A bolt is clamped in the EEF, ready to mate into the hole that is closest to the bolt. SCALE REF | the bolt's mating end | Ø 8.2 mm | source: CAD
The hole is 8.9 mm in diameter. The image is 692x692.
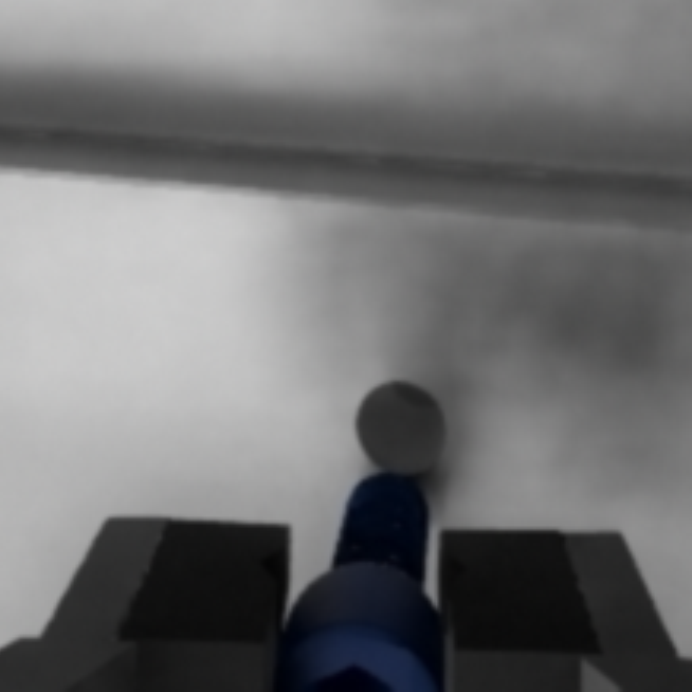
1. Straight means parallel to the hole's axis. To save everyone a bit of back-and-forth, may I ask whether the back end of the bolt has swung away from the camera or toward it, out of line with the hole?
Toward

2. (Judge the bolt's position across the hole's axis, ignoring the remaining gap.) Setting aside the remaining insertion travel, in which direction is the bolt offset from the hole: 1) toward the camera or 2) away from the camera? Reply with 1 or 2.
2

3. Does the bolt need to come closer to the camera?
Yes.

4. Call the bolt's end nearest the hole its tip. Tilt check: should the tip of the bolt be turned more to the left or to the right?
right

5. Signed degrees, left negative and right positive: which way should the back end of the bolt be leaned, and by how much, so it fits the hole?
-5°
